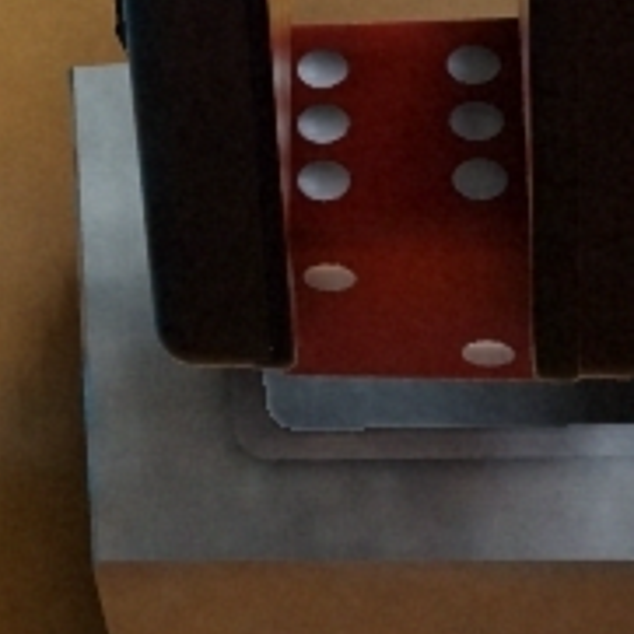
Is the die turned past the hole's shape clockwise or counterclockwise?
clockwise

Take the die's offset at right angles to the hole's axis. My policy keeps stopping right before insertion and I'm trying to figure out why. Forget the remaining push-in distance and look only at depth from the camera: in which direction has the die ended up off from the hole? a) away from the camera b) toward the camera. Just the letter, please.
b

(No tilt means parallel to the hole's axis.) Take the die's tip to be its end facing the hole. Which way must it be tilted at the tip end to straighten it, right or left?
left

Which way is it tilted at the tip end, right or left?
right

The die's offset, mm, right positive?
-2 mm

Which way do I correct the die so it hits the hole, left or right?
right

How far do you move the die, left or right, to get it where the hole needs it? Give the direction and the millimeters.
2 mm right

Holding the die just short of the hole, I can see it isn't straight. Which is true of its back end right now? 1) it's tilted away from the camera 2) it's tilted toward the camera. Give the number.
1
